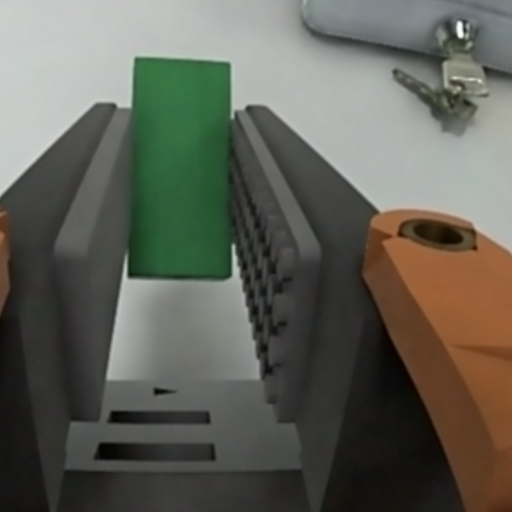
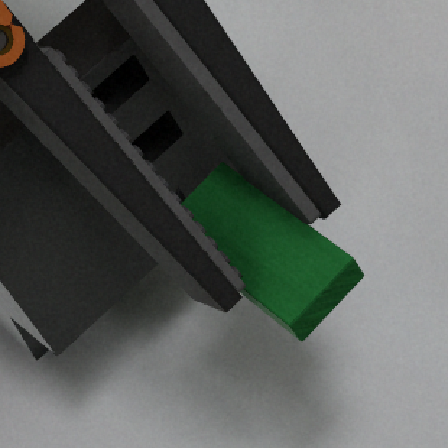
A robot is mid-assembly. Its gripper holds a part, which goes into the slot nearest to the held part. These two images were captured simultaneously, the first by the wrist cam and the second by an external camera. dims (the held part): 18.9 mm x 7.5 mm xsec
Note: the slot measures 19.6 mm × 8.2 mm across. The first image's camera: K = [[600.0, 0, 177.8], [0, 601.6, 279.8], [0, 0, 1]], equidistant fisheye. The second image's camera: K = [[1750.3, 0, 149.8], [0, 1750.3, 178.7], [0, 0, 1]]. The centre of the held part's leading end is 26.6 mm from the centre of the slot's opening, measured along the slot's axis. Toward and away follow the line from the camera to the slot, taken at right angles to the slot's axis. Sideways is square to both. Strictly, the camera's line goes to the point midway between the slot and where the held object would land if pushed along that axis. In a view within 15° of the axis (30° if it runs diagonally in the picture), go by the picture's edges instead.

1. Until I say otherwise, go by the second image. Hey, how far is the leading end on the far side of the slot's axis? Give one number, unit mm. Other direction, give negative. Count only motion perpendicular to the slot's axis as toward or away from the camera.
-1

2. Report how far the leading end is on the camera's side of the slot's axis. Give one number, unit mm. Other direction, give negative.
1

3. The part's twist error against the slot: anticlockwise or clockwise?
The twist error is anticlockwise.

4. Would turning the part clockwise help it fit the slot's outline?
Yes.

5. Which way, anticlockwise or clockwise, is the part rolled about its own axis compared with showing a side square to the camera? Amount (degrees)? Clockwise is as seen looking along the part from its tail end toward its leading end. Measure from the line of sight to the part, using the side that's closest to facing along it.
10° clockwise

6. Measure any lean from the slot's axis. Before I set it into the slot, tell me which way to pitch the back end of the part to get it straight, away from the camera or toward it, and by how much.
Toward the camera by 10°

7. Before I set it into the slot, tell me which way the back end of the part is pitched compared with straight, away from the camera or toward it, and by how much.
Away from the camera by 10°

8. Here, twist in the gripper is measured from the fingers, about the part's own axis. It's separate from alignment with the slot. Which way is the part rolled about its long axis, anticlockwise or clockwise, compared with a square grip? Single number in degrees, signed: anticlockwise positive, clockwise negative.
5

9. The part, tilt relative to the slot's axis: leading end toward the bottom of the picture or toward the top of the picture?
Up
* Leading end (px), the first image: (178, 278)
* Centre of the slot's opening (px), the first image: (159, 417)
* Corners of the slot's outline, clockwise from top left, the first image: (110, 410), (209, 410), (211, 424), (105, 423)
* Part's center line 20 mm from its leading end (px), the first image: (179, 173)
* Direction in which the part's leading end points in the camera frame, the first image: [-0.01, 1.00, -0.10]
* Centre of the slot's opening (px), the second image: (145, 149)
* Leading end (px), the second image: (197, 200)
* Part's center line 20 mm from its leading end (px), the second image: (257, 245)
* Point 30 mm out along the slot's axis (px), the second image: (219, 194)
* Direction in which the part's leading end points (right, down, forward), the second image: [-0.60, -0.47, 0.65]
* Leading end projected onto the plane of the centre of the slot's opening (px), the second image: (133, 160)
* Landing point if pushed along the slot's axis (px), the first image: (178, 417)

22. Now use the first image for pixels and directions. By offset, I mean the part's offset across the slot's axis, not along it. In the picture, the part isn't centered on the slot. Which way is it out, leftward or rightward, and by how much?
Rightward, 4 mm

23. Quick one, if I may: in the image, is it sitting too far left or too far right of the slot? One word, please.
right
